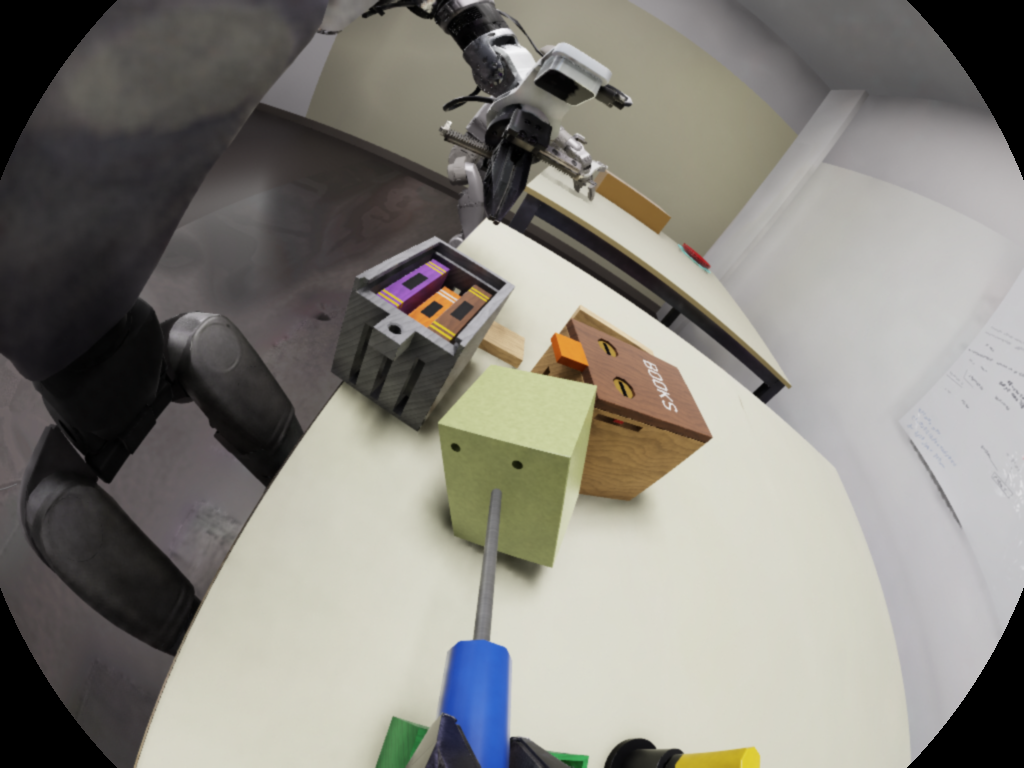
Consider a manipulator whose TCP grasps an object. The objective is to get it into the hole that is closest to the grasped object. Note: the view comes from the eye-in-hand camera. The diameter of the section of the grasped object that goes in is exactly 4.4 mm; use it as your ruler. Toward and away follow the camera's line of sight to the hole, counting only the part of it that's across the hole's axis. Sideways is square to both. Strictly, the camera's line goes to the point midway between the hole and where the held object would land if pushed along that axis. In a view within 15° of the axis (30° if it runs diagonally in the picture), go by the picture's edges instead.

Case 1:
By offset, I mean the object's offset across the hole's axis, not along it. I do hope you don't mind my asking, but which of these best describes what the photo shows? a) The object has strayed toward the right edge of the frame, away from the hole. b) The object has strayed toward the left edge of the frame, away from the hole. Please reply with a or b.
b
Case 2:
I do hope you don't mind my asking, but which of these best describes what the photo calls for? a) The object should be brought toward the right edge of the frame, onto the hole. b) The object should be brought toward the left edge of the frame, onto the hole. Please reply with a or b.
a
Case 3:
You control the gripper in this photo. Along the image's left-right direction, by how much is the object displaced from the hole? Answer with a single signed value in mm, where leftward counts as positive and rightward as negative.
+2.2 mm
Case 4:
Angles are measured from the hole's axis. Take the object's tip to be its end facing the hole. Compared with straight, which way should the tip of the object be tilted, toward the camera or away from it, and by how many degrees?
Toward the camera, 20°
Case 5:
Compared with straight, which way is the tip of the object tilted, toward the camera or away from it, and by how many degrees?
Away from the camera, 20°
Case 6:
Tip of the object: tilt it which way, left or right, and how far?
13° to the right
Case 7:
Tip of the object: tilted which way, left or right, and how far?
13° to the left
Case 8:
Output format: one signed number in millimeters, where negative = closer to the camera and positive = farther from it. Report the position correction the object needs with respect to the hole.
-2.8
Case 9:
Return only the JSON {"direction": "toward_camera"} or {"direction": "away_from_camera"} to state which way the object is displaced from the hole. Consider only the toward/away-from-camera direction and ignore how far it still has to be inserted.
{"direction": "away_from_camera"}
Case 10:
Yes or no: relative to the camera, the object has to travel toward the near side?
Yes
